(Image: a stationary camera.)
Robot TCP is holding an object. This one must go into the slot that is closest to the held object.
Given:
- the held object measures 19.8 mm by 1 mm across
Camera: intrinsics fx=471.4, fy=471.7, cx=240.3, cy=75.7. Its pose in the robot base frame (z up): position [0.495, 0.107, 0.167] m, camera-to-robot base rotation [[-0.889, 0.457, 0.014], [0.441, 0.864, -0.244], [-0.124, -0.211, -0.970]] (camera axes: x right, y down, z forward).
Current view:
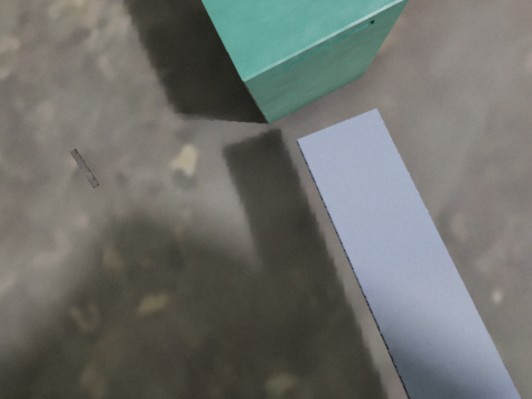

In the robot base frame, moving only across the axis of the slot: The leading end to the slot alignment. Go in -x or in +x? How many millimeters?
5 mm -x

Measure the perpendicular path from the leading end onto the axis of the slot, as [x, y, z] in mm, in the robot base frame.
[-5.0, 0.0, 10.0]

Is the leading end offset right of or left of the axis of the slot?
Left

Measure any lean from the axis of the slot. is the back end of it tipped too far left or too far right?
left

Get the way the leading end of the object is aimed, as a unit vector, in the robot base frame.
[-0.07, -1.00, -0.04]

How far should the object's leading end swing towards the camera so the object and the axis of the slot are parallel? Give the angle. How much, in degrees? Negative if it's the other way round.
+3

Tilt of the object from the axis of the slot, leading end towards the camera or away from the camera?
Away

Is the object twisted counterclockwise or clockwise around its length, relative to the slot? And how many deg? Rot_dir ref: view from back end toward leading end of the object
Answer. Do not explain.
13 degrees clockwise

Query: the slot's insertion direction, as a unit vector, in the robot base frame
[0.00, -1.00, 0.00]

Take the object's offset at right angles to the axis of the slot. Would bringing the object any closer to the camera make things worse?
No
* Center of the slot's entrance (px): (327, 45)
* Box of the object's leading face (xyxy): [296, 108, 376, 140]
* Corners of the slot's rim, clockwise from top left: (280, 67), (375, 19), (373, 23), (281, 70)
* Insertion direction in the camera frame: [-0.44, -0.86, 0.24]
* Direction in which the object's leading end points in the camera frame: [-0.37, -0.89, 0.28]
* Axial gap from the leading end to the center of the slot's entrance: 14 mm
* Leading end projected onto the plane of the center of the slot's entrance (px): (305, 67)
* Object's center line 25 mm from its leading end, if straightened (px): (395, 231)
